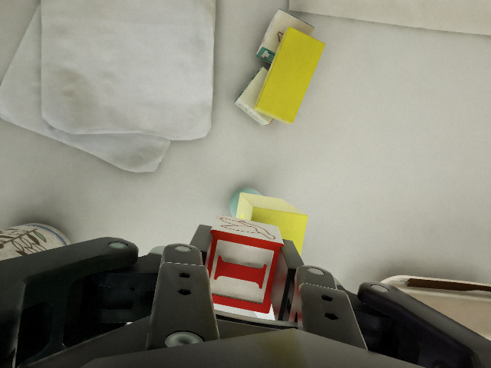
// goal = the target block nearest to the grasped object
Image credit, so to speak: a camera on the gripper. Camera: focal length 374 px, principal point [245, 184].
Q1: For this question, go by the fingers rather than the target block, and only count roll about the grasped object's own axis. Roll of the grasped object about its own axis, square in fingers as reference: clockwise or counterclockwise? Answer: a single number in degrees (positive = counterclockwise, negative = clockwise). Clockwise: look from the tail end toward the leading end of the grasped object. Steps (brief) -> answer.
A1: Across its leading end, its midline runs from [210, 243] to [272, 256]
Square in the fingers, that would run from [210, 244] to [272, 255]
So it's rolled about 1° clockwise
=> -1
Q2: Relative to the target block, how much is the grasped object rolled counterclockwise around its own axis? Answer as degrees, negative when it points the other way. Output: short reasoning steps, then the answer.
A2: Across its leading end, its midline runs from [210, 243] to [272, 256]
Matched to the target block, that would run from [210, 244] to [272, 255]
So it's rolled about 1° clockwise
=> -1
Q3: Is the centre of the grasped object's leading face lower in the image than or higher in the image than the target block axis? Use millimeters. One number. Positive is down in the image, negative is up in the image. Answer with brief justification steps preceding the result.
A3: Leading end at [241, 249], target block at [276, 239]
Gap along the axis ≈ 11.3 mm
Pushed straight on, it lands at [238, 243]
Its miss has a component of 3.2 px down in the image
Scale that way ≈ 1.92 px/mm
Offset = 3.2 / 1.92 = 1.7 mm
=> 1.7
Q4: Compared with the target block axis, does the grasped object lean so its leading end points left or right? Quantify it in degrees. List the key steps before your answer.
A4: Leading end at [241, 249]
20 mm back along its center line: [240, 264]
If it were straight, that would be at [247, 263]
The difference has a component of 6.5 px left
At about 2.35 px/mm, that's 6.5 / 2.35 = 2.8 mm
Its tail end leans asin(2.8 / 20) = 8° that way, so its leading end points right
=> 8° right
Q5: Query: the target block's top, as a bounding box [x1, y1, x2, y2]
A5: [242, 206, 309, 270]
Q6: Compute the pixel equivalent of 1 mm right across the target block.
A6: 1.9
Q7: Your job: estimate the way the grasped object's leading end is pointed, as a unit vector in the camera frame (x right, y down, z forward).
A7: [0.01, -0.13, 0.99]
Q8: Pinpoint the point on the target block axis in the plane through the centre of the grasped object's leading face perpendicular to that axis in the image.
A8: [281, 244]
